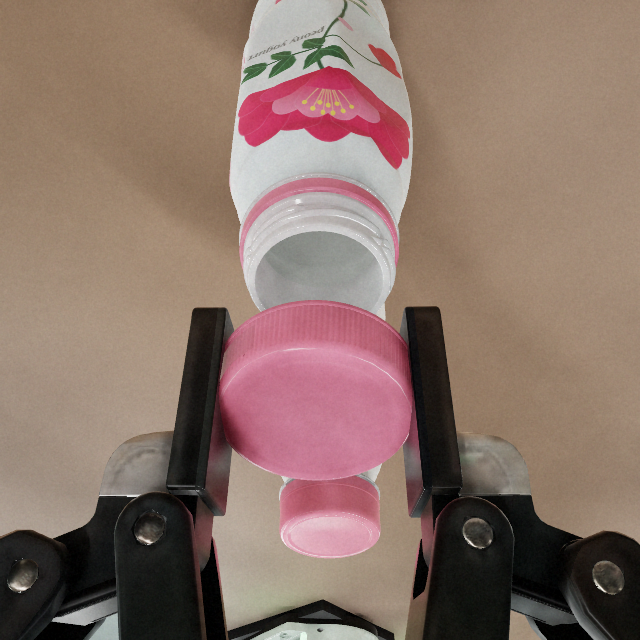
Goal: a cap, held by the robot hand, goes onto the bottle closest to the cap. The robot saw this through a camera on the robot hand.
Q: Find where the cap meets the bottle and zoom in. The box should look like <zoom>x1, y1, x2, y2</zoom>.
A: <zoom>90, 120, 470, 500</zoom>
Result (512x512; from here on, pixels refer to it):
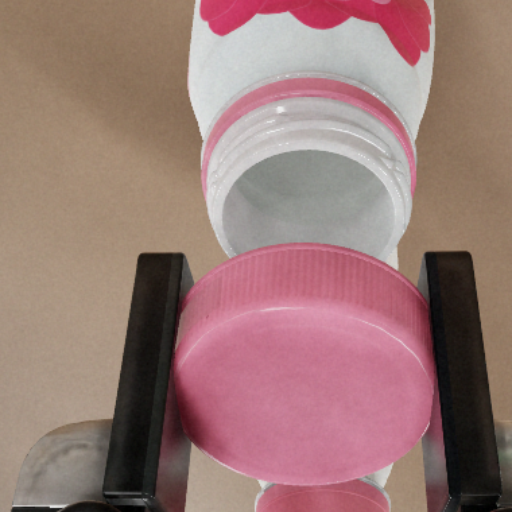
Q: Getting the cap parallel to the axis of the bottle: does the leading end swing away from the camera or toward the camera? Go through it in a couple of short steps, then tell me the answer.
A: If it were straight, the cap would be seen about 49° from end-on
It's seen about 44° from end-on
Its tail end leans 49 - 44 = 5° toward the camera, so its leading end points away from the camera
Final answer: toward
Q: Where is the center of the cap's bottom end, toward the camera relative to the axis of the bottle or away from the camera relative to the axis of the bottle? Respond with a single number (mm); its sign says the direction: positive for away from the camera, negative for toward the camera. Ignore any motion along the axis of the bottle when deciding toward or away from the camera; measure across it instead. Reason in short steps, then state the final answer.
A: Leading end at (305, 348), bottle at (308, 222)
Gap along the axis ≈ 26.7 mm
Pushed straight on, it lands at (305, 237)
Its miss has a component of 15.1 px away from the camera
Scale that way ≈ 4.29 px/mm
Offset = 15.1 / 4.29 = 3.5 mm
Final answer: 3.5
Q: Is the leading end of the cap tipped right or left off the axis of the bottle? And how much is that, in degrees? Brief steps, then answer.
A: Leading end at (305, 348)
10 mm back along its center line: (304, 396)
If it were straight, that would be at (304, 400)
The difference has a component of 0.7 px left
At about 6.88 px/mm, that's 0.7 / 6.88 = 0.1 mm
Its tail end leans asin(0.1 / 10) = 1° that way, so its leading end points right
Final answer: 1° right
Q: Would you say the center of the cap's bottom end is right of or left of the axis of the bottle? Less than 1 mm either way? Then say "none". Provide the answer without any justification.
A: none
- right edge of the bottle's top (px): (406, 223)
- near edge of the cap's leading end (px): (305, 241)
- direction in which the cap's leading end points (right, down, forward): [0.01, -0.61, 0.79]
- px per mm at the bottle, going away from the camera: 4.4
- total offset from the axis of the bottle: 3.6 mm
